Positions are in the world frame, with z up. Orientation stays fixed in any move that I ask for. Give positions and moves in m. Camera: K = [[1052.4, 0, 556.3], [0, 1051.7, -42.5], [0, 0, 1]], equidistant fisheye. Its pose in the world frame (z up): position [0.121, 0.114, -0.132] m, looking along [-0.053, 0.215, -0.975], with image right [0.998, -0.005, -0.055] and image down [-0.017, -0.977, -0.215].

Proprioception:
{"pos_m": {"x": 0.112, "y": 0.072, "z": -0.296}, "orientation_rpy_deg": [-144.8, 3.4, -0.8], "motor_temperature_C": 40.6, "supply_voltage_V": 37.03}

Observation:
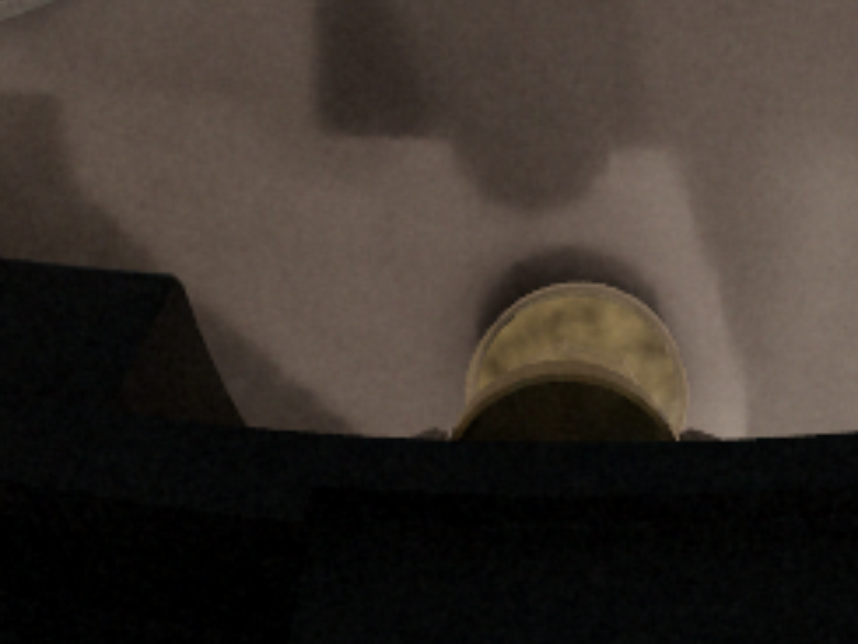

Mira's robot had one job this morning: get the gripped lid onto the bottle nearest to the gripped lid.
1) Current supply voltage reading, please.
37.03 V
